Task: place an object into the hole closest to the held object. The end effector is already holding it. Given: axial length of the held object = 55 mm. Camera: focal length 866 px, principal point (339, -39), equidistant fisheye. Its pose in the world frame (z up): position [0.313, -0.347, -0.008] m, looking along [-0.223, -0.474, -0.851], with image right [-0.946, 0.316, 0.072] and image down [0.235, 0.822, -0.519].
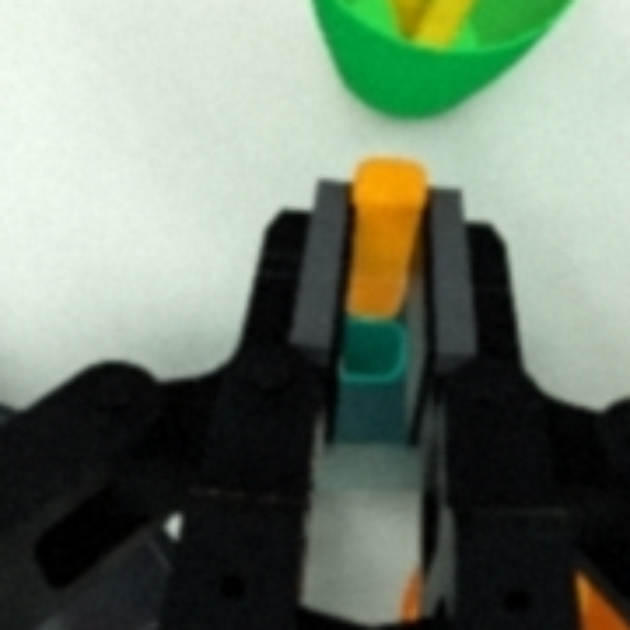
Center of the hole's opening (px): (364, 348)
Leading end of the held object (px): (372, 299)
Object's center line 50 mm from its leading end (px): (390, 194)
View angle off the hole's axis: 25°
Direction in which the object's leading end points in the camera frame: [-0.02, 0.66, 0.75]
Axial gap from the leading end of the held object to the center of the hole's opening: 0.0198 m
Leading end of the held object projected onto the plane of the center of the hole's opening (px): (373, 339)
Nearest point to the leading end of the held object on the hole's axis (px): (363, 309)
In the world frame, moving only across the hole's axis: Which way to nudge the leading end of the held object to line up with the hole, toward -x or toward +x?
+x
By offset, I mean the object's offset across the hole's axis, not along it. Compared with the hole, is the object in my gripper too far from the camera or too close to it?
It's too far from the camera.
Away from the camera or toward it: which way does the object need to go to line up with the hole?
toward
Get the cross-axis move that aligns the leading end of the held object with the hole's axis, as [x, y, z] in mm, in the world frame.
[2.7, 1.5, 0.5]
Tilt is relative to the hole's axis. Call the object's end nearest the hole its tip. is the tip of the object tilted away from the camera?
yes
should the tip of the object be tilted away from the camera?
no
